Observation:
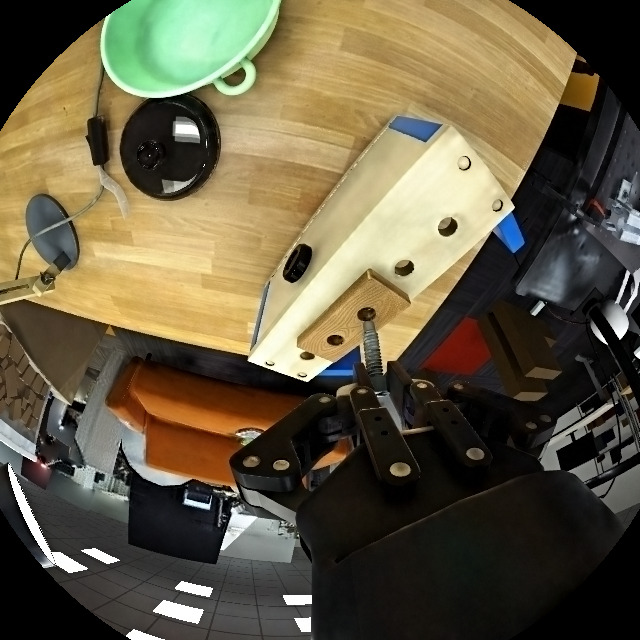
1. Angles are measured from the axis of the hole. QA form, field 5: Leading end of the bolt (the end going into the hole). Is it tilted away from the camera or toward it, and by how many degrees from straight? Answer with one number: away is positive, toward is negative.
-13°

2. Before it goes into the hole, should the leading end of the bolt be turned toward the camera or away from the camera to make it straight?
away

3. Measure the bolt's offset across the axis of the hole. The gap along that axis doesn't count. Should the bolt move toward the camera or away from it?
toward

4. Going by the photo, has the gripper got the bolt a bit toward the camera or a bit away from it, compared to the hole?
A bit away from the camera, 6.7 mm.
